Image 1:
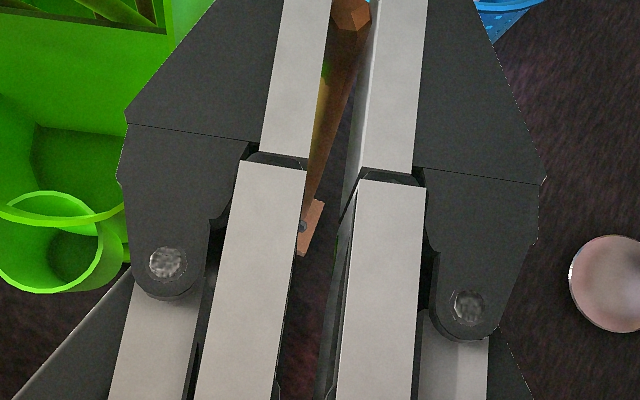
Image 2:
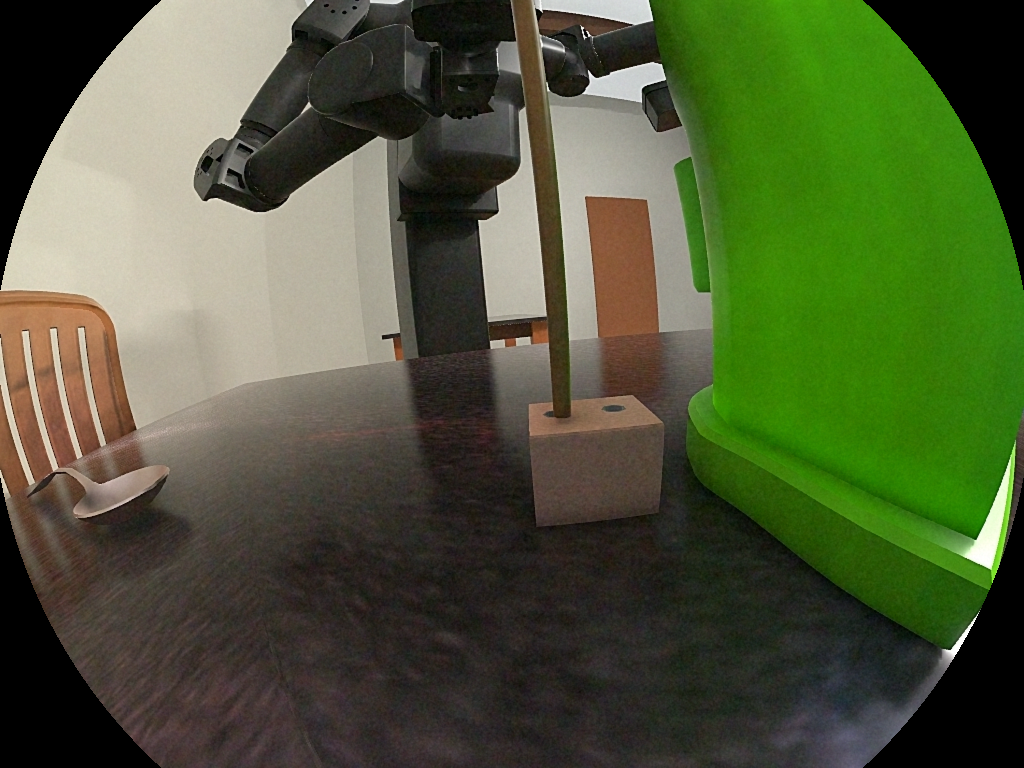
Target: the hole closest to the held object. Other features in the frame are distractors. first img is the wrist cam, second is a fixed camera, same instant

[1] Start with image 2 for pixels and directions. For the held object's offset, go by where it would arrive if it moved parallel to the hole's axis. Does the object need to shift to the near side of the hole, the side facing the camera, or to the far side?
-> far

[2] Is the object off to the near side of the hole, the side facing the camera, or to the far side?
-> near

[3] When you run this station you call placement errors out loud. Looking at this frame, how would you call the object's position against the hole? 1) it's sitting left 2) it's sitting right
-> 2
